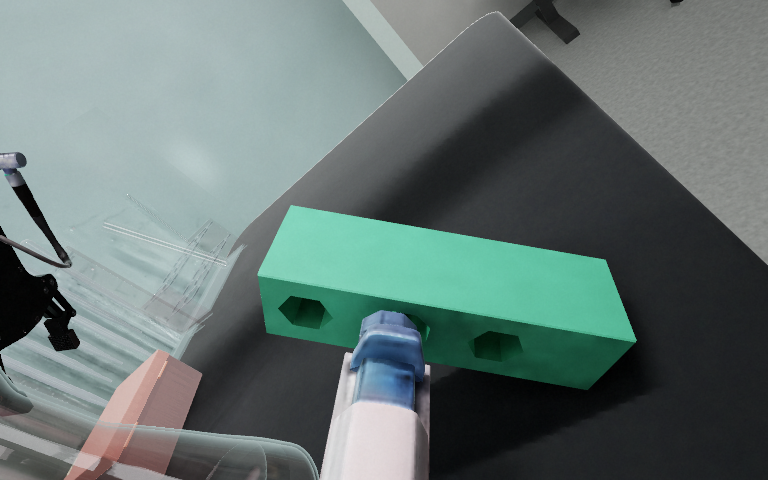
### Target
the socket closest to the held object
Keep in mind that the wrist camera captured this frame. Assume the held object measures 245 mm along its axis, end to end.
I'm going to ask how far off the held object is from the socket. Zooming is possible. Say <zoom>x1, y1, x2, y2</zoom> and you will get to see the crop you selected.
<zoom>220, 200, 500, 480</zoom>
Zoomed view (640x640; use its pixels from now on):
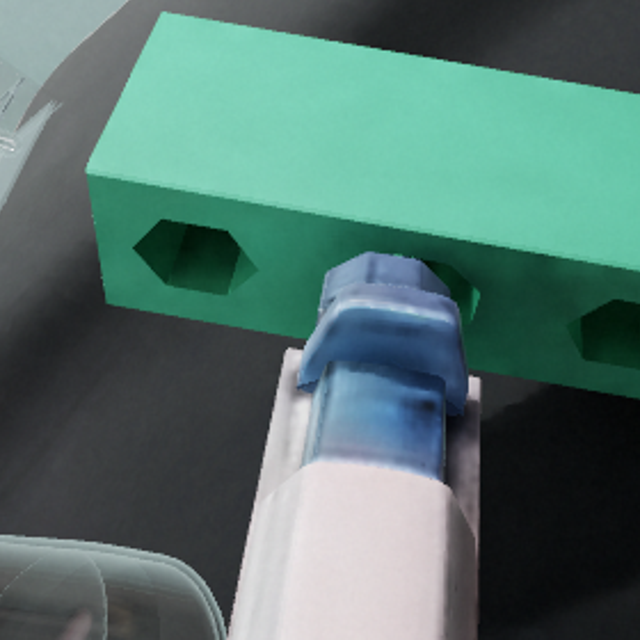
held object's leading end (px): (385, 295)
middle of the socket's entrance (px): (411, 297)
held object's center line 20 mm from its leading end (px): (372, 423)
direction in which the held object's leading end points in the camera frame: [0.09, -0.59, 0.80]
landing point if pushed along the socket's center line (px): (389, 268)
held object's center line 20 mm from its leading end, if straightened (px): (366, 432)
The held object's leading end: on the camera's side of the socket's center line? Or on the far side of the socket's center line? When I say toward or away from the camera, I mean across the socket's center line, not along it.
camera's side
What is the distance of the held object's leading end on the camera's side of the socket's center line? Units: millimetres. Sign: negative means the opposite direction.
6.4
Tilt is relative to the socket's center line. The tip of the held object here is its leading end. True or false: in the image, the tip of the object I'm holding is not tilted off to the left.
False
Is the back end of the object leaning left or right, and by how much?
Right, 1.8°
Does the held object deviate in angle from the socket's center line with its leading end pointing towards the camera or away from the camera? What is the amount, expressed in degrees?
6.5° away
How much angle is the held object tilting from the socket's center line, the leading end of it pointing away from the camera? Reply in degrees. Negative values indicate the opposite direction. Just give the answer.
6.5
